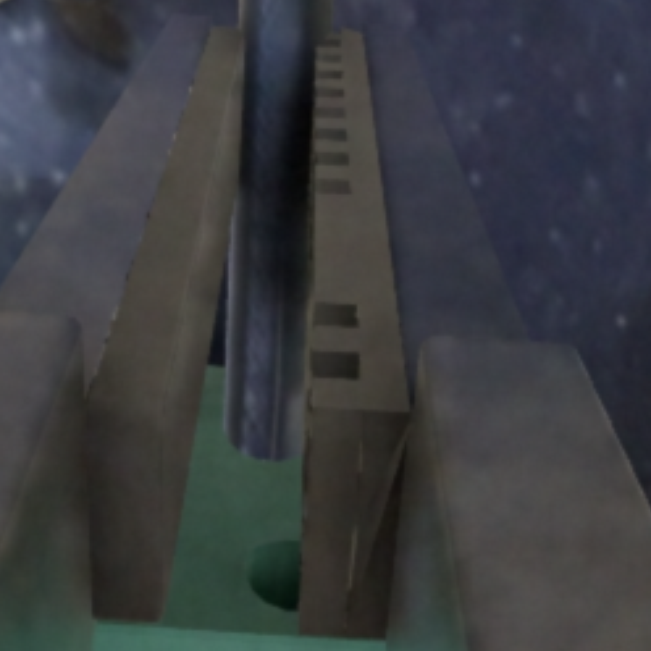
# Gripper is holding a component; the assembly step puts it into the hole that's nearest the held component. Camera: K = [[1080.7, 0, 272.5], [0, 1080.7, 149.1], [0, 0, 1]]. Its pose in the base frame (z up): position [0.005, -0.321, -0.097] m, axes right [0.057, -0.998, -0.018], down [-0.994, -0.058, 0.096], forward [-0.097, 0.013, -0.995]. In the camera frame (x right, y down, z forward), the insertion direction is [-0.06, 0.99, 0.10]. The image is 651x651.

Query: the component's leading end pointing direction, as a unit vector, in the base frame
[-1.00, -0.01, -0.01]
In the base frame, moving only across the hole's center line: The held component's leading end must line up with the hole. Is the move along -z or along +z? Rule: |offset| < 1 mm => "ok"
ok
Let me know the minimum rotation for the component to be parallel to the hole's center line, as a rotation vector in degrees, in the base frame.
[0, 1, -1]
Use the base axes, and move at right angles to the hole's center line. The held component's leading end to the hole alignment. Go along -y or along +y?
-y
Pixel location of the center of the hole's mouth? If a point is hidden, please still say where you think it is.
[294, 573]
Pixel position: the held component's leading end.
[270, 440]
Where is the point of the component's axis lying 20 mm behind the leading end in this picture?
[280, 216]
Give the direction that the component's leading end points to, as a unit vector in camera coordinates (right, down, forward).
[-0.04, 0.99, 0.11]
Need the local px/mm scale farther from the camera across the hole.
5.5
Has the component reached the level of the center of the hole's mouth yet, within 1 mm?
no
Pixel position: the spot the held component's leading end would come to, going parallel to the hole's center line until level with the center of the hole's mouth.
[262, 570]
